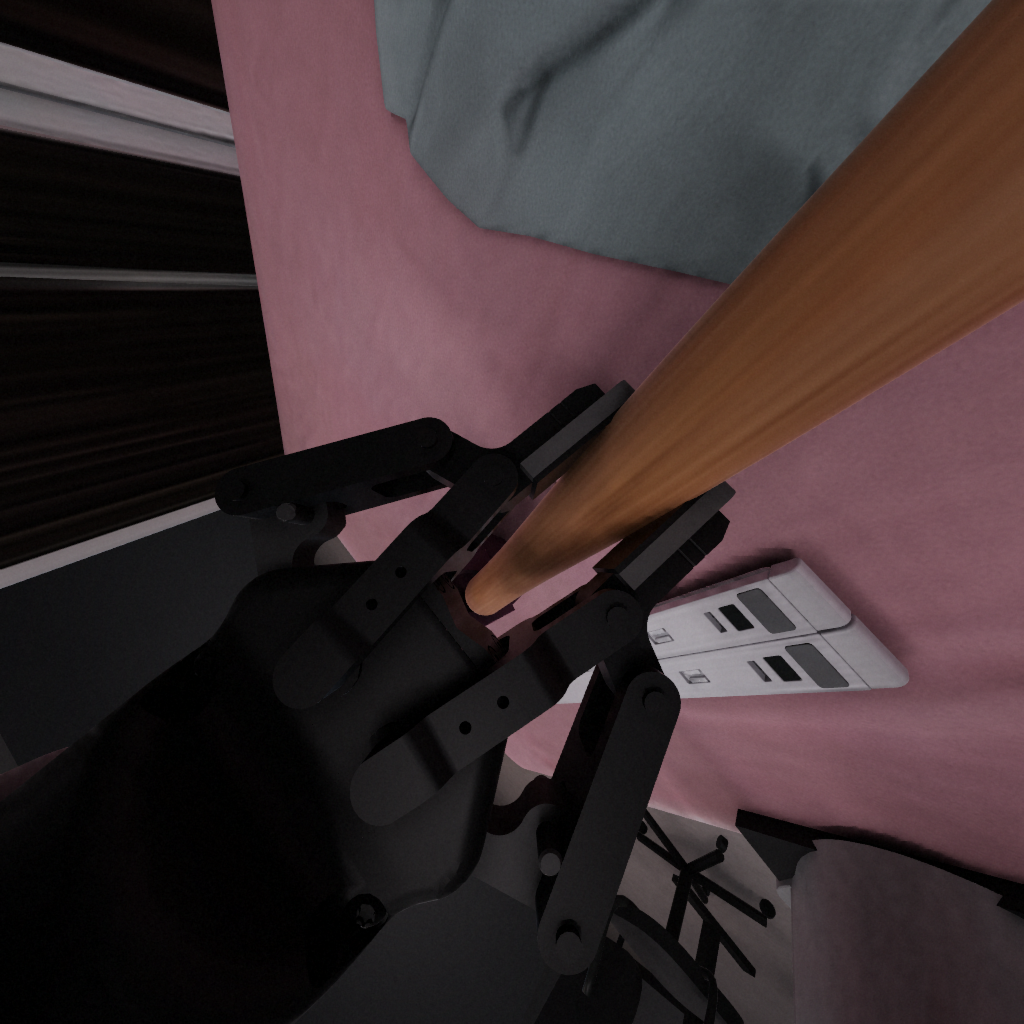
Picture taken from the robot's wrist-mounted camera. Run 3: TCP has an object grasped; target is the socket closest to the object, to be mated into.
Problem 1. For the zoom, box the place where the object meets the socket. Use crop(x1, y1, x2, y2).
crop(420, 510, 580, 670)
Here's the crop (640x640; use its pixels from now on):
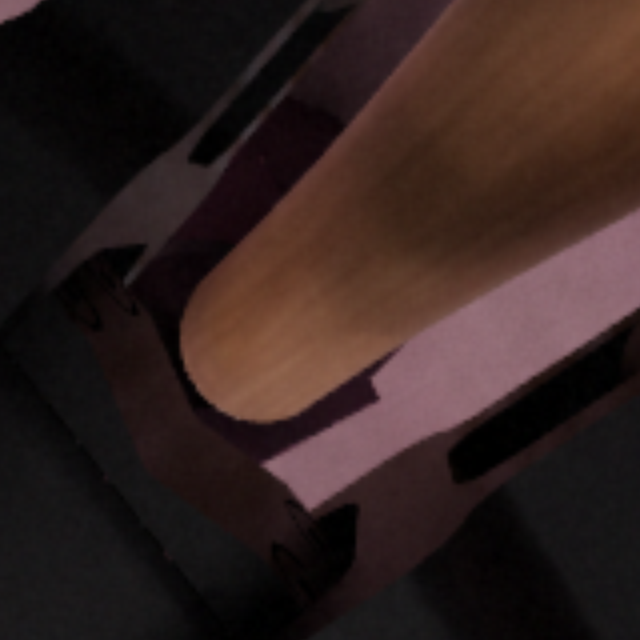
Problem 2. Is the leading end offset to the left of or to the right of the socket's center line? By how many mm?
Right, 9.0 mm
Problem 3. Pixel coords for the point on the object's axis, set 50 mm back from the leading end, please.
(362, 253)
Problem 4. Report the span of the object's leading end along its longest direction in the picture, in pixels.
163 px
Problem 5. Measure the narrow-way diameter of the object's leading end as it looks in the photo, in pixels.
152 px
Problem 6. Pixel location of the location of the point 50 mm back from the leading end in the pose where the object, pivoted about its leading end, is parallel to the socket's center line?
(332, 284)
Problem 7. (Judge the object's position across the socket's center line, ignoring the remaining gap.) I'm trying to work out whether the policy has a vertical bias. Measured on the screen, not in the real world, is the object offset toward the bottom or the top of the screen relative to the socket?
Bottom
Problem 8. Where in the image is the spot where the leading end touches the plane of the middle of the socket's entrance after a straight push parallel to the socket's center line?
(252, 344)
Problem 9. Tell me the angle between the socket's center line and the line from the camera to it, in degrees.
13 degrees
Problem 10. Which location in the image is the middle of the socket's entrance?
(200, 321)
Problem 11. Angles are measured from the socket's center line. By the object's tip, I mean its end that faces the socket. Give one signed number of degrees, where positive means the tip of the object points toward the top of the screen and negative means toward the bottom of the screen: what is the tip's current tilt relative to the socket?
-5
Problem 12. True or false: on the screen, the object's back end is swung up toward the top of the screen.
True
